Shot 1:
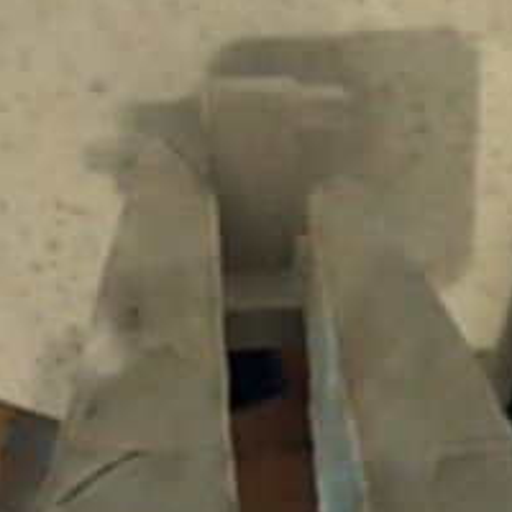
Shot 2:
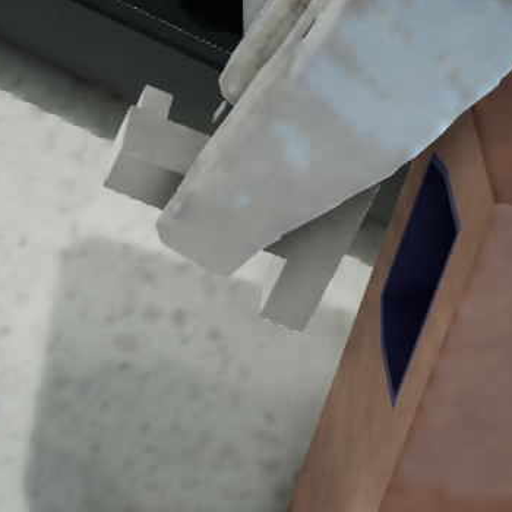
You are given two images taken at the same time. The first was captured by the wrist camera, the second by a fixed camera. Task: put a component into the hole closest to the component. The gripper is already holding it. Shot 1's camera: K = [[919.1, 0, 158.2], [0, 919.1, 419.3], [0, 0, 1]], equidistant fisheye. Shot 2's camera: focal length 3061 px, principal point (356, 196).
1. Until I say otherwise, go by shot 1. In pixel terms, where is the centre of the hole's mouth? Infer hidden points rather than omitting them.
(207, 368)
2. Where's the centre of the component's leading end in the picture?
(273, 300)
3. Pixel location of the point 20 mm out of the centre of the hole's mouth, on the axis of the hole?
(174, 231)
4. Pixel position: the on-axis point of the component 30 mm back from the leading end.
(274, 82)
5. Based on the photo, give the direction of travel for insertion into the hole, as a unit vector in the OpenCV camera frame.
[0.23, 0.84, 0.49]
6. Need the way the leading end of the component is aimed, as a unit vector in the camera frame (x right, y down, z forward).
[0.05, 0.80, 0.60]
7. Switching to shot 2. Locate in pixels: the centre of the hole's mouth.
(415, 271)
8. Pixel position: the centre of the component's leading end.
(346, 224)
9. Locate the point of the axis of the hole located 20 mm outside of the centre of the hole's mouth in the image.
(256, 243)
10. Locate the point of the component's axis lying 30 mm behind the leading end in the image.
(120, 132)
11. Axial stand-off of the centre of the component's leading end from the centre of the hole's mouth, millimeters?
7.1 mm
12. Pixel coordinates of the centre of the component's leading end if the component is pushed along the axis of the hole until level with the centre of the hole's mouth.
(400, 233)
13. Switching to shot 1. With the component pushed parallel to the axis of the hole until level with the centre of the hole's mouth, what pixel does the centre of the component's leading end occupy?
(282, 346)
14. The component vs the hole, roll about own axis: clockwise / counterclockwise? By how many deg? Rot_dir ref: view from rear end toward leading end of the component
0°
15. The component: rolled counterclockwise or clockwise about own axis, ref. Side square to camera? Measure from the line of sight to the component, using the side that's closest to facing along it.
counterclockwise
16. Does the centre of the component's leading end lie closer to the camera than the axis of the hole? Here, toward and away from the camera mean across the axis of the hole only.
no
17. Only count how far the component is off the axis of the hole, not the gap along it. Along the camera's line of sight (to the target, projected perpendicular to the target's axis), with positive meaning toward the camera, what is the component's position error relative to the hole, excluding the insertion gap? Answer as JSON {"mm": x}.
{"mm": -1.7}
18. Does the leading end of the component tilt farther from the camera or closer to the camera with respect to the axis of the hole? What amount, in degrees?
farther, 7°
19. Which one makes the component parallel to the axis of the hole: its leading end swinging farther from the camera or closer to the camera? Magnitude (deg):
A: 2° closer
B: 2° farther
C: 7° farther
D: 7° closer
D
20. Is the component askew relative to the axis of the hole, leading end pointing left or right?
left
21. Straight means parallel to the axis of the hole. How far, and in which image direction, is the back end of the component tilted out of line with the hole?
10° to the right
